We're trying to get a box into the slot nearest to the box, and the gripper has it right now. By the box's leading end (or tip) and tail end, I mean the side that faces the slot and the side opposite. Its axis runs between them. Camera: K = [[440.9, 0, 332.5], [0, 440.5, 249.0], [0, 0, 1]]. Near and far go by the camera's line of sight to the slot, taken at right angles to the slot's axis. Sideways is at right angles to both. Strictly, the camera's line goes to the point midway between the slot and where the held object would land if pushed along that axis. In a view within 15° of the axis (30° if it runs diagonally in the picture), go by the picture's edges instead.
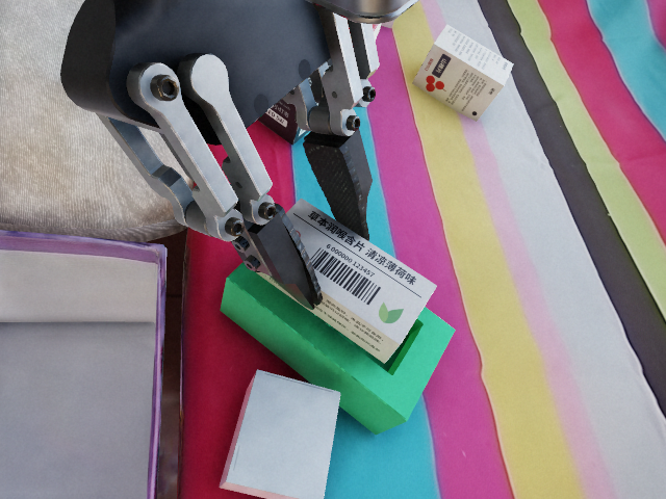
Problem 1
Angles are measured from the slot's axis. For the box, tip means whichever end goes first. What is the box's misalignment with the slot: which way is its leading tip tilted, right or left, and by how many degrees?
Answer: Right, 7.3 degrees
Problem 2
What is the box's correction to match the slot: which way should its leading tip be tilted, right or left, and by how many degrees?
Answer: Left, 7.3 degrees
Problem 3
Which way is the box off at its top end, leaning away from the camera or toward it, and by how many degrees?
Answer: Toward the camera, 5.5°
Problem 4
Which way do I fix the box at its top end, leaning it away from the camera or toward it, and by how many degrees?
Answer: Away from the camera, 5.5°
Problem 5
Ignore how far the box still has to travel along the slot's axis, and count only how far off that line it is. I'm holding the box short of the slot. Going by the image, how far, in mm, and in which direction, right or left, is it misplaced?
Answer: 7 mm, left
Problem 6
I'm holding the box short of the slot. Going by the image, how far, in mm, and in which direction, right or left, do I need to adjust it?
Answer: 7 mm, right
